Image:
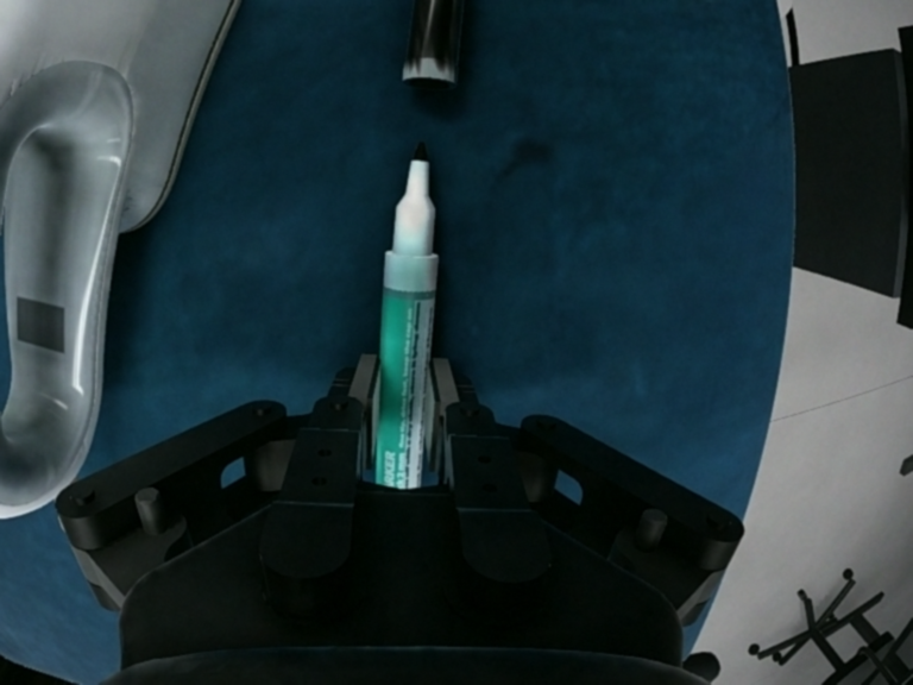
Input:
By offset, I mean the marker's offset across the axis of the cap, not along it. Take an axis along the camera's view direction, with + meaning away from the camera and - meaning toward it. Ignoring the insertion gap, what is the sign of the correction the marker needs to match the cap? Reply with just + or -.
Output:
-
